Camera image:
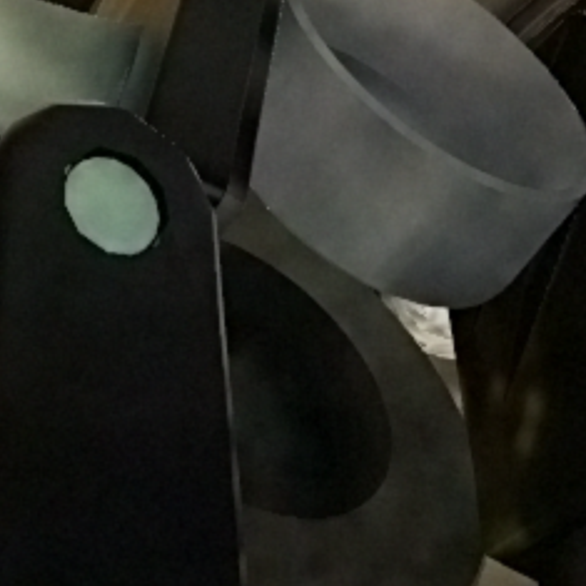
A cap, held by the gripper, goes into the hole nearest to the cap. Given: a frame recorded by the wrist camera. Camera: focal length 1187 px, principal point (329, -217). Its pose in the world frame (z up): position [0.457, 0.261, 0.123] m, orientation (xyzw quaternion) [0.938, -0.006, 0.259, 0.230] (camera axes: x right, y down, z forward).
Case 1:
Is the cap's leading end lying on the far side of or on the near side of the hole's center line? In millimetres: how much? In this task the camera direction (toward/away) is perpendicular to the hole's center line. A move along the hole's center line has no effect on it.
Far side, 0.3 mm

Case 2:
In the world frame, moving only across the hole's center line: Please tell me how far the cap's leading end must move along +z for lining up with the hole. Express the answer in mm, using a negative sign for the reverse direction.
0.2

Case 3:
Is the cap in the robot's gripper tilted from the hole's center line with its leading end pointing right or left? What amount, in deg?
Left, 4°

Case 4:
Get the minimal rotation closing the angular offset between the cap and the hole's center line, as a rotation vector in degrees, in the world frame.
[-6, 3, -2]

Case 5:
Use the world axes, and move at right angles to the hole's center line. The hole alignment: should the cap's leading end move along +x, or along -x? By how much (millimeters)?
-x, 0.2 mm

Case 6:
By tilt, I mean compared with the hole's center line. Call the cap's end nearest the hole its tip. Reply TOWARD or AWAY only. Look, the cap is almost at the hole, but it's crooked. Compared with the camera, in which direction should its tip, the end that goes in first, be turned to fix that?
TOWARD

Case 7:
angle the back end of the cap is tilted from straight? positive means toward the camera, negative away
+6°

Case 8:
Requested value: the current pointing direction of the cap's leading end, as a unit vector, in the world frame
[-0.44, -0.89, -0.12]

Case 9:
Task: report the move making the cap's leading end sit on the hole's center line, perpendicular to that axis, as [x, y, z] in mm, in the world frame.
[-0.2, 0.1, 0.2]

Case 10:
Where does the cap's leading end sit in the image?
(358, 163)

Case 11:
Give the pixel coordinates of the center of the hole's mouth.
(236, 354)

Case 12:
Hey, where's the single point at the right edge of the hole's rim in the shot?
(388, 471)

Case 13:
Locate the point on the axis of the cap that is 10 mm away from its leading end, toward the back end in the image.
(430, 67)

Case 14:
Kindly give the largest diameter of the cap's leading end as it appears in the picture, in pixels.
372 px

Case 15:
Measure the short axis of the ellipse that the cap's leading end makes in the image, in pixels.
182 px

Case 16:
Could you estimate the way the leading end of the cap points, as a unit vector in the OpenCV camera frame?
[-0.54, 0.80, 0.27]

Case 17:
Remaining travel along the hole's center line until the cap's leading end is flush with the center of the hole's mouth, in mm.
18.6 mm

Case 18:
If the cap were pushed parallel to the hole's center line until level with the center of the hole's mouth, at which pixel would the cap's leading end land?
(236, 351)

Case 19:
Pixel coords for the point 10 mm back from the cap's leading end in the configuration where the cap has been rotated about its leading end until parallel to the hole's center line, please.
(426, 58)
